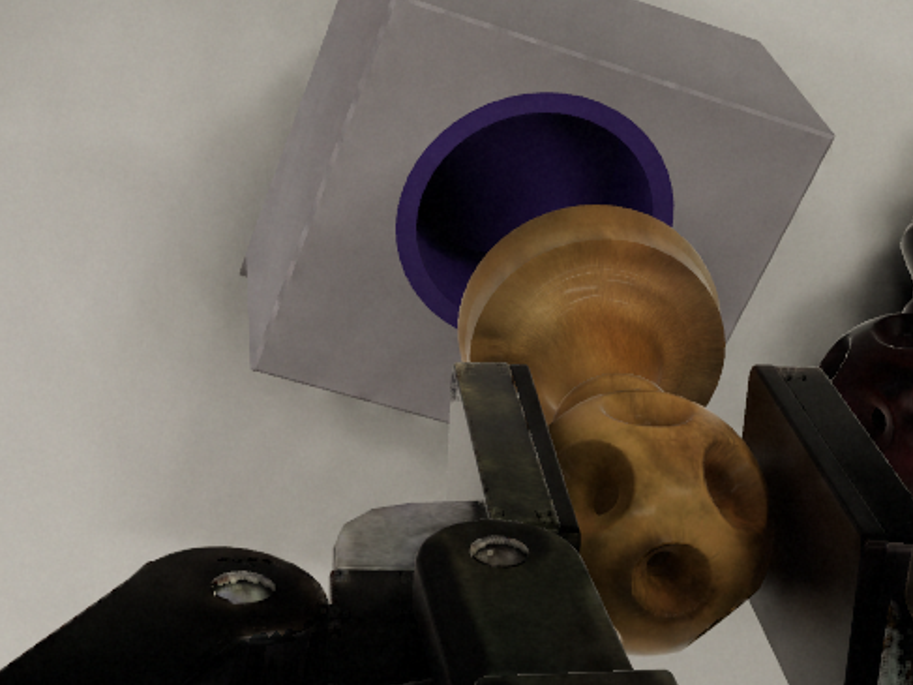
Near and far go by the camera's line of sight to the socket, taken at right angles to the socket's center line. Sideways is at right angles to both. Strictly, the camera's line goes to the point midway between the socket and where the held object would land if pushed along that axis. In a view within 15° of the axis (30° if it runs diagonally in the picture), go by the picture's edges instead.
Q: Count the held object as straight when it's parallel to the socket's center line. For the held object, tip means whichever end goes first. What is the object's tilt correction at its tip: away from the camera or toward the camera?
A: The tip needs 4.7° toward the camera.

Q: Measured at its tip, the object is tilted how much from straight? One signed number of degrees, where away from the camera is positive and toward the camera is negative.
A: +4.7°

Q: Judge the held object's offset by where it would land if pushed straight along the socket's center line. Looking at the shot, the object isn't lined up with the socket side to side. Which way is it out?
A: Right

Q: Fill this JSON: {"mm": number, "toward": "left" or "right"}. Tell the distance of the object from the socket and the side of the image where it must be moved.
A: {"mm": 2, "toward": "left"}

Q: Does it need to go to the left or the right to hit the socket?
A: left

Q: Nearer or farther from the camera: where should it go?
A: farther

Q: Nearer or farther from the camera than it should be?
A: nearer

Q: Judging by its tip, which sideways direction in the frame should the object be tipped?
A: Left

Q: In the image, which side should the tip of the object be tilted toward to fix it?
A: Left

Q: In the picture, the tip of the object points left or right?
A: right
